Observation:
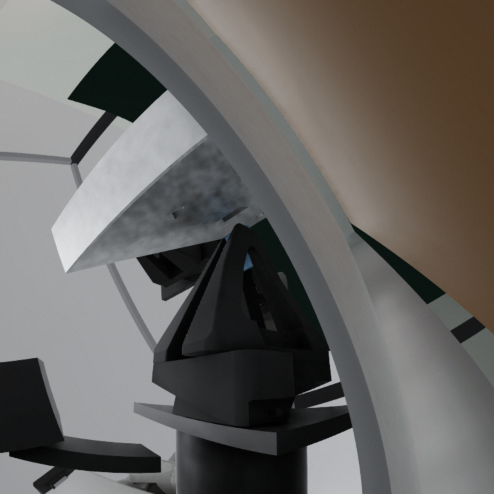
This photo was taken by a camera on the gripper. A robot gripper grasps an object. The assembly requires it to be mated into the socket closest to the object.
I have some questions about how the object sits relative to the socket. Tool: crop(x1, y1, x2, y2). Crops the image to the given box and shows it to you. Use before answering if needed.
crop(170, 160, 270, 260)
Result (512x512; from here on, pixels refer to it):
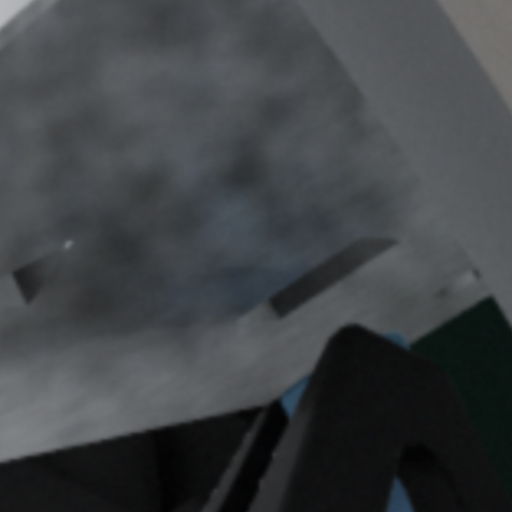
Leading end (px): (335, 359)
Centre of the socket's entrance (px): (318, 280)
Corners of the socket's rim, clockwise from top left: (231, 323), (361, 237), (401, 240), (279, 319)
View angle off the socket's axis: 78.3 degrees
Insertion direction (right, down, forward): [-0.48, -0.88, 0.06]
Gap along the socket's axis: 9 mm
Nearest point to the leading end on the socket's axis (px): (354, 348)
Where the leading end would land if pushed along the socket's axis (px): (298, 292)

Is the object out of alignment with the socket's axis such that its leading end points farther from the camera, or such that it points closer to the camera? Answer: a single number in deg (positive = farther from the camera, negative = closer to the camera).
1.0

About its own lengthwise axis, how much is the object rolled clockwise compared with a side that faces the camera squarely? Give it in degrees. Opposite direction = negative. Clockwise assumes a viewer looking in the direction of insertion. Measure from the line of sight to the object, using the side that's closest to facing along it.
-29.9

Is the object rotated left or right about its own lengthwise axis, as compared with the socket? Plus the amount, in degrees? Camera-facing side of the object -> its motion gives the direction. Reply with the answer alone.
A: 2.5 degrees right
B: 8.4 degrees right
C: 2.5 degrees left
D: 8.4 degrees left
D

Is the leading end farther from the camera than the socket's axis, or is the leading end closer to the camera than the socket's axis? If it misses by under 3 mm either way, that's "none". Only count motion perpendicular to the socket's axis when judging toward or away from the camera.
none

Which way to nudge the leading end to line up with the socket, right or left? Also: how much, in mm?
Right, 3 mm

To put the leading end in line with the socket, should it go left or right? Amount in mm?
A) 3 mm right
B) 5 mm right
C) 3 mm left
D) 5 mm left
A
